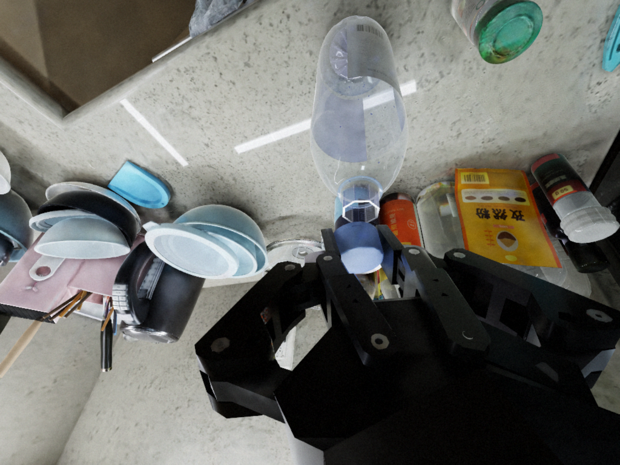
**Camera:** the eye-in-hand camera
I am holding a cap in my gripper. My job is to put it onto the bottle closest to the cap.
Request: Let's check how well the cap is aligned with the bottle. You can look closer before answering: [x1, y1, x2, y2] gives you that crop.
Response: [310, 170, 410, 270]
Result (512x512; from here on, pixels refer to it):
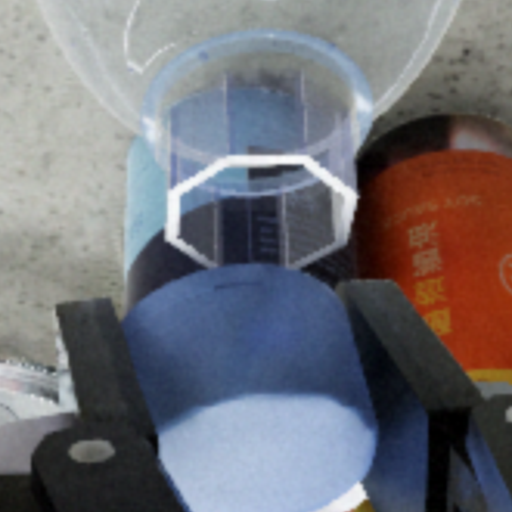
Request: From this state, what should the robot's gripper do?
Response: Swing the cap's rear end 9 degrees left and 4 degrees away from the camera, pivoting on its leading end. Move the cap 4.4 mm right and 7.9 mm toward the camera. Then slide it straight on.
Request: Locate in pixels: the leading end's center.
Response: (228, 344)
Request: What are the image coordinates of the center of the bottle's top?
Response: (259, 218)
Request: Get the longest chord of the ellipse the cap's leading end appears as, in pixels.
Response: 242 px
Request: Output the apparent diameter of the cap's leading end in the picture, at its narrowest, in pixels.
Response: 148 px
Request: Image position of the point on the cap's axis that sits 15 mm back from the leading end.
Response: (249, 441)
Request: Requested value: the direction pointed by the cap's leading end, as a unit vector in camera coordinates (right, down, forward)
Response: [-0.06, -0.76, 0.65]
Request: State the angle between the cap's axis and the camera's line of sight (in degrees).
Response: 52 degrees
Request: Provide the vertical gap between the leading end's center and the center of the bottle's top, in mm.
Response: 13.9 mm
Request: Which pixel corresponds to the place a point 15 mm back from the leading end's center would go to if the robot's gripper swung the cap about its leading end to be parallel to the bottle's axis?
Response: (230, 447)
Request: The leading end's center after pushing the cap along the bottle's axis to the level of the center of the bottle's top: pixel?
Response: (226, 258)
